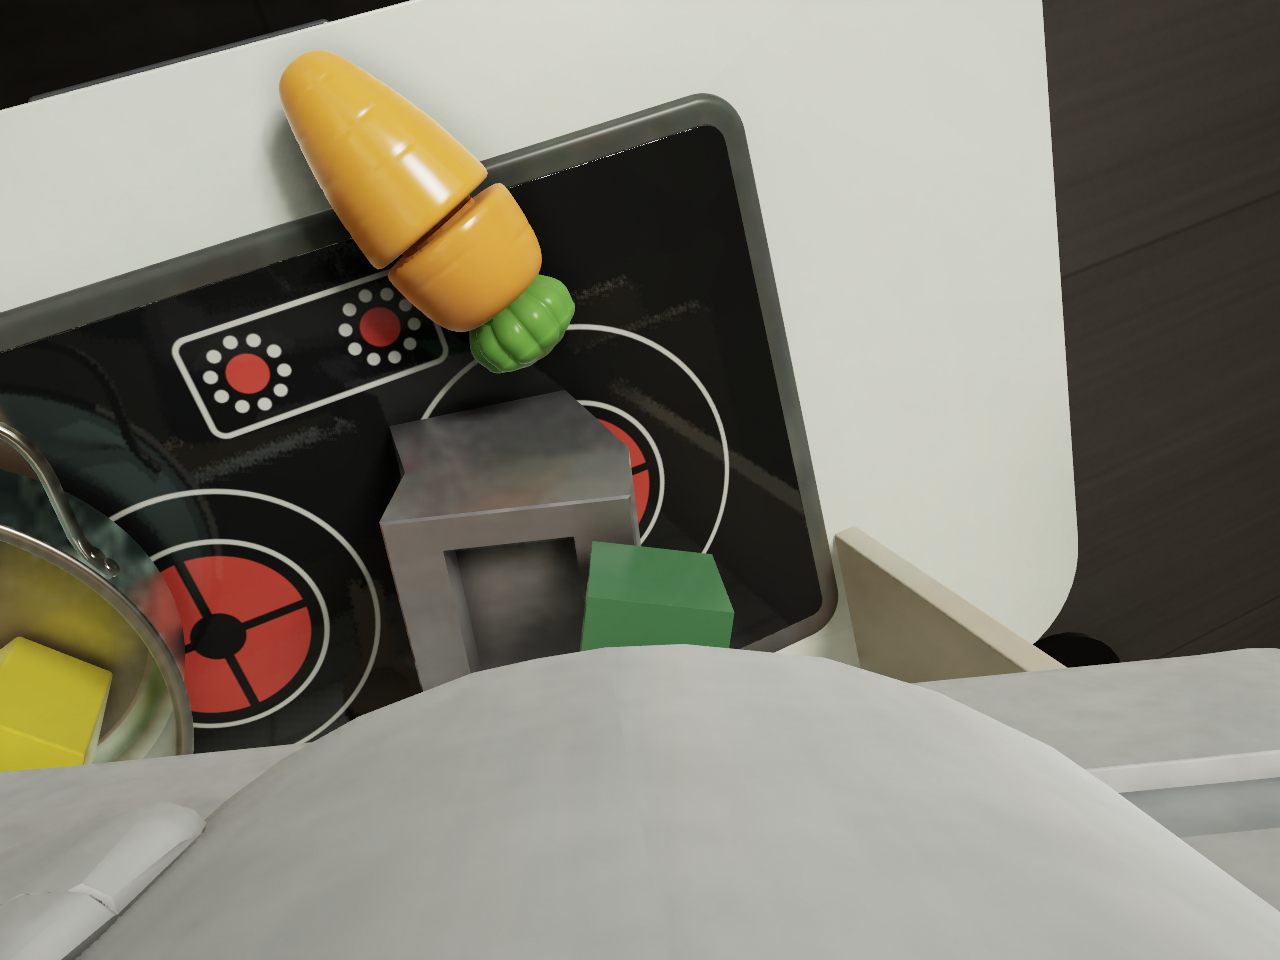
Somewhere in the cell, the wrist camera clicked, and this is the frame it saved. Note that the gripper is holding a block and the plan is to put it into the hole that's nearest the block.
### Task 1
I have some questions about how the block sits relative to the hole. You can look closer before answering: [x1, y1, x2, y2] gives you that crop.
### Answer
[290, 310, 880, 900]
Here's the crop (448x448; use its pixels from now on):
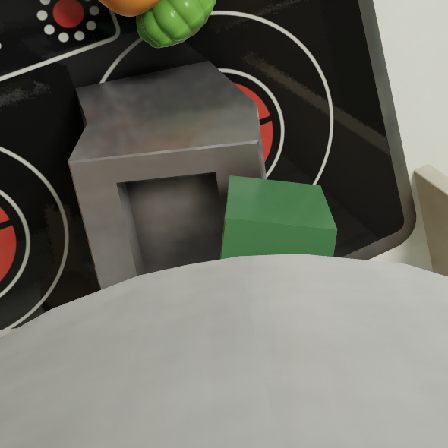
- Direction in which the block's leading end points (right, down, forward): [-0.03, -0.20, 0.98]
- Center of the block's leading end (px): [267, 241]
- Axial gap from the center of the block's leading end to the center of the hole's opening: 10.4 mm

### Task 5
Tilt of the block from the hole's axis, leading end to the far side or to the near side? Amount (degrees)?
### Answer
13 deg to the far side

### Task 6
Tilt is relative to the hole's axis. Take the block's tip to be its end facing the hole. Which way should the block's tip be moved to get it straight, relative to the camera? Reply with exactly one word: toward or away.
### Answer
toward
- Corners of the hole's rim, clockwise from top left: [116, 182], [215, 171], [233, 284], [141, 294]
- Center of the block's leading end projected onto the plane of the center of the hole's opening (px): [266, 222]
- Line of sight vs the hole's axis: 33 deg

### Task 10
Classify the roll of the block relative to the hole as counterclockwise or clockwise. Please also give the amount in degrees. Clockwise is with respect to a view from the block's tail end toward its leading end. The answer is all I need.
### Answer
14 deg clockwise

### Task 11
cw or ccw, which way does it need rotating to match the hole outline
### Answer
ccw
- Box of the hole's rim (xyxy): [116, 171, 233, 294]

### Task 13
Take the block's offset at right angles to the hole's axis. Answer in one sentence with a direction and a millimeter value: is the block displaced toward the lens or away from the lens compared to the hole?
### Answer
It is displaced 6.2 mm toward the lens.
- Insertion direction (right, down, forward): [-0.02, -0.41, 0.91]

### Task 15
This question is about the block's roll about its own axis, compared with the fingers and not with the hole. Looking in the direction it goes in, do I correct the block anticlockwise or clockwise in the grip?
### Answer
anticlockwise

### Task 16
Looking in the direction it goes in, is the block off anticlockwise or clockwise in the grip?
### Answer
clockwise
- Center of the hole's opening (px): [176, 235]

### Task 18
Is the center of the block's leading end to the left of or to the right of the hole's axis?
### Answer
Right

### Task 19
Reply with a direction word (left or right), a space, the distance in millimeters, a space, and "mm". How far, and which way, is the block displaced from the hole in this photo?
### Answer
right 26.9 mm
